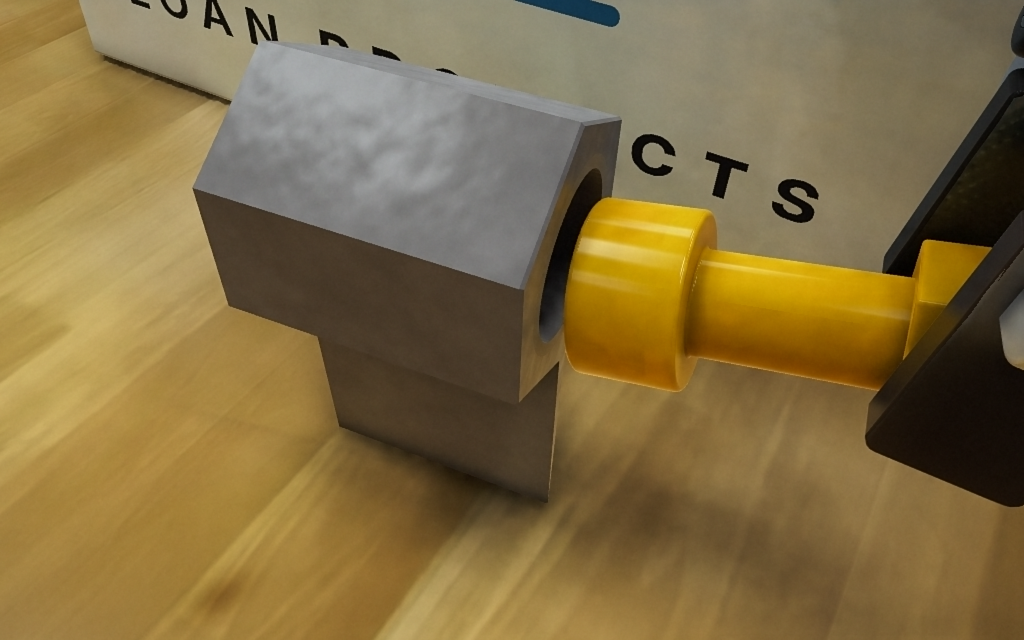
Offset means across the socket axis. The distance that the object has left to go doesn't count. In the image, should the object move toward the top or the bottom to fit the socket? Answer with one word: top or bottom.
top

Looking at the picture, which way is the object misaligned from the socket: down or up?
Down

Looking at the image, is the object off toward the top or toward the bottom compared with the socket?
It's off toward the bottom of the image.

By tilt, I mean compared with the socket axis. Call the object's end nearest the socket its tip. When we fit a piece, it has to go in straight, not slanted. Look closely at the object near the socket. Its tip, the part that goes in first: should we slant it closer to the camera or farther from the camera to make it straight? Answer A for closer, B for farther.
A

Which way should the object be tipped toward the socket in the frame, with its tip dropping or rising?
rising

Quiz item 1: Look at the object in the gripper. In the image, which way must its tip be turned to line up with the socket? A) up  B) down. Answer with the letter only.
A

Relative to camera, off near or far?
Near

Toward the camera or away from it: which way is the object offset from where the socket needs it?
Toward
